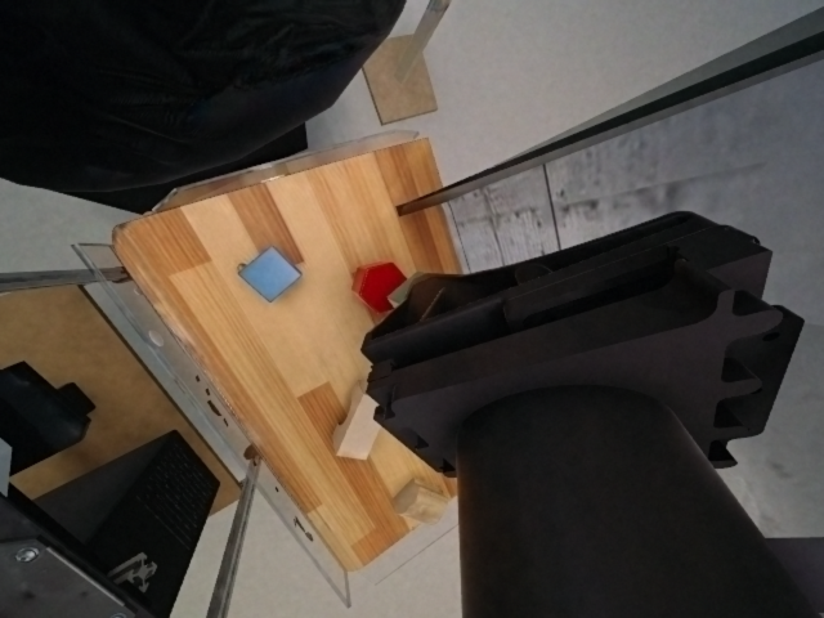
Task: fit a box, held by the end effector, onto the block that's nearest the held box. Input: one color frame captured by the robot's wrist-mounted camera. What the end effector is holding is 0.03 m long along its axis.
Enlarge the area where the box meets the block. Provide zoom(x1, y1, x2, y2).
zoom(330, 240, 470, 380)
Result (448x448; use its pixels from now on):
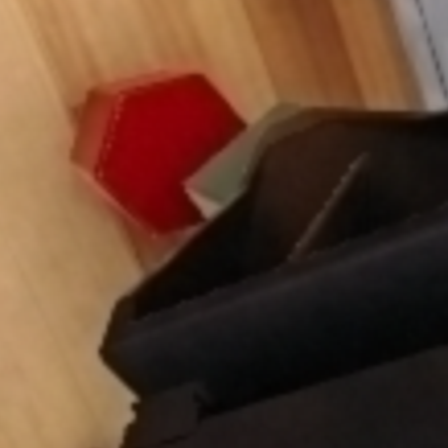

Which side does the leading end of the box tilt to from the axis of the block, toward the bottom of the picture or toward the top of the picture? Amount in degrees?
Can't tell exactly from this view: somewhere between 15° up and 14° down. I'd look again from closer, or from another side.

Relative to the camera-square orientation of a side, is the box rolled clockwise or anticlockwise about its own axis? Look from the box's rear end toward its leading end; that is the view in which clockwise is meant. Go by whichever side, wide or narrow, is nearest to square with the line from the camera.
Clockwise

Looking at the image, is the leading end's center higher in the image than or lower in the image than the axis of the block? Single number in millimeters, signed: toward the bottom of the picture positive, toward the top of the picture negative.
0.7

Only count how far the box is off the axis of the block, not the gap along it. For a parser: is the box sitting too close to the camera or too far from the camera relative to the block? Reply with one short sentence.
It is too far from the camera.

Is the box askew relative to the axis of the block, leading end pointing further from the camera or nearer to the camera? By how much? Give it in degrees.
Hard to tell from this view: somewhere between 25° nearer and 4° further. I'd look again from closer, or from another side.
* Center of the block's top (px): (178, 156)
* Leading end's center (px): (264, 191)
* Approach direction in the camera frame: [-0.37, -0.17, 0.91]
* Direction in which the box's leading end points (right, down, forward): [-0.51, -0.24, 0.83]
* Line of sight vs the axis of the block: 17°

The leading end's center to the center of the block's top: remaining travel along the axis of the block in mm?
Hard to tell at this size: roughly 20 to 42 mm. A closer look would settle it.
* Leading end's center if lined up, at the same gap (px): (222, 172)
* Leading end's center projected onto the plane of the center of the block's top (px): (215, 172)
